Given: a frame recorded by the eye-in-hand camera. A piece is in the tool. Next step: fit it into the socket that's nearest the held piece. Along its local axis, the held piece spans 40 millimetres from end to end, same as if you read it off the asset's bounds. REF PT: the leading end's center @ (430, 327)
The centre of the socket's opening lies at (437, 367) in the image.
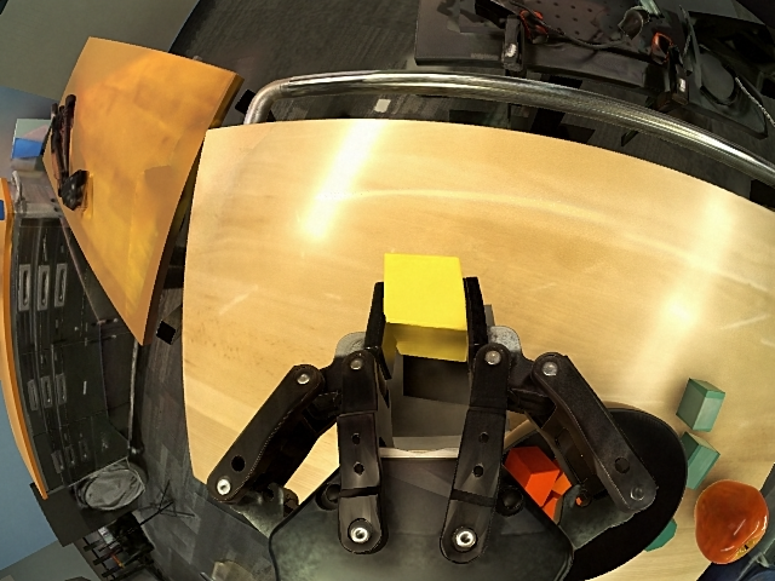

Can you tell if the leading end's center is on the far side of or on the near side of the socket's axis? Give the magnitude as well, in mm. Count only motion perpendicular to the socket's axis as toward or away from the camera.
19.0 mm to the far side
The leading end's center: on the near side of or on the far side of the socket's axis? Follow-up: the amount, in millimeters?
19.0 mm to the far side
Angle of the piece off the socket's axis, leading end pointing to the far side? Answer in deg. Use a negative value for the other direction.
8
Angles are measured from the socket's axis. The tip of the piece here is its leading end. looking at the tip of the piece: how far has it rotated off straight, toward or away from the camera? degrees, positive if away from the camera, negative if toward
+8°
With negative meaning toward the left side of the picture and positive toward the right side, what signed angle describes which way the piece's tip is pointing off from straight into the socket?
+5°
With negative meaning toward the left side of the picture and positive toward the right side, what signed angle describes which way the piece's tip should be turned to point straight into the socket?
-5°
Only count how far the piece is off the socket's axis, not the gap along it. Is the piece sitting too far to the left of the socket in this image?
Yes
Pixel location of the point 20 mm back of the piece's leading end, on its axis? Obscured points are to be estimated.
(427, 309)
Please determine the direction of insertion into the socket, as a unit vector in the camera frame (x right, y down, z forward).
[0.09, 0.61, 0.78]
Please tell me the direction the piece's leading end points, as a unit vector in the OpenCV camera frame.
[0.19, 0.49, 0.85]
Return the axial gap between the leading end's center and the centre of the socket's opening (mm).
5.7
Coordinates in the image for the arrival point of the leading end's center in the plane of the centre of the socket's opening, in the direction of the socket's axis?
(430, 333)
